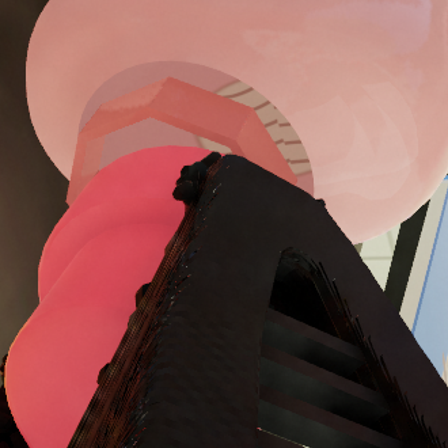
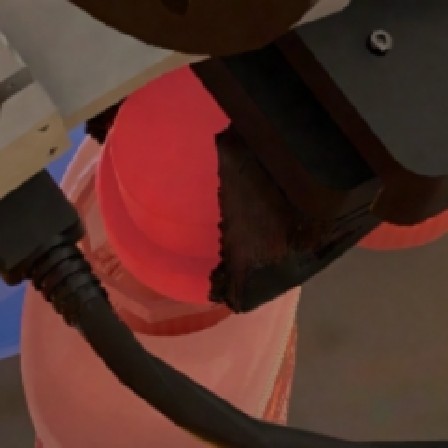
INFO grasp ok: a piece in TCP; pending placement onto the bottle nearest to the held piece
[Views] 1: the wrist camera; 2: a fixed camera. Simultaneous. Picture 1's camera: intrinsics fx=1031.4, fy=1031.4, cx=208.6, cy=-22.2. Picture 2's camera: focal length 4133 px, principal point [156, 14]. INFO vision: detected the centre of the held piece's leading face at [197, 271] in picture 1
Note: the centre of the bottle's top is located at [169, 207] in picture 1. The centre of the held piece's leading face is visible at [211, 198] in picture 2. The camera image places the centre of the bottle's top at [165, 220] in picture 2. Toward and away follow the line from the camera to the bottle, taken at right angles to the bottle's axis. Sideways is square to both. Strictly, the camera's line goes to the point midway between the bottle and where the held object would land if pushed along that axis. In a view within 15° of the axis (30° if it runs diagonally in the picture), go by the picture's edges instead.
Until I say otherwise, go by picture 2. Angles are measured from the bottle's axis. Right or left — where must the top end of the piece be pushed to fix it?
It must be pushed to the right.
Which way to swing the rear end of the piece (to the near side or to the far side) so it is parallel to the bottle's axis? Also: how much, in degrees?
Near side, 2 deg
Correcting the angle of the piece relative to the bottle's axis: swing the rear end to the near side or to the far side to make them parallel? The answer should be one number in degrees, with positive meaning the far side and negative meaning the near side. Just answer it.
-2
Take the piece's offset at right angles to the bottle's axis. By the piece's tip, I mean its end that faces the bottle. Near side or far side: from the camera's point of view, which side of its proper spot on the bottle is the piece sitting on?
Far side
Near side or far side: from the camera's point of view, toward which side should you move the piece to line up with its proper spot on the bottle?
Near side
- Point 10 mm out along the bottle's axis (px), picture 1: [141, 257]
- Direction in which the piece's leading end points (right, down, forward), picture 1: [0.30, -0.33, 0.89]
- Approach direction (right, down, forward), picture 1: [0.31, -0.42, 0.85]
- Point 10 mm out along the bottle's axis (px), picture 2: [165, 202]
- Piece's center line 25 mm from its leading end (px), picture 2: [199, 144]
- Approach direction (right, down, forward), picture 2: [0.00, 0.34, 0.94]
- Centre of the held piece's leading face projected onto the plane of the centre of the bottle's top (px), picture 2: [211, 205]
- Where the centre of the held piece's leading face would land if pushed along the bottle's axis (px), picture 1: [206, 252]
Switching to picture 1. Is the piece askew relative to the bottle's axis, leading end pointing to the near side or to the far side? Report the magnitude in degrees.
Far side, 5 deg
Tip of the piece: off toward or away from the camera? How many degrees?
Away, 5°
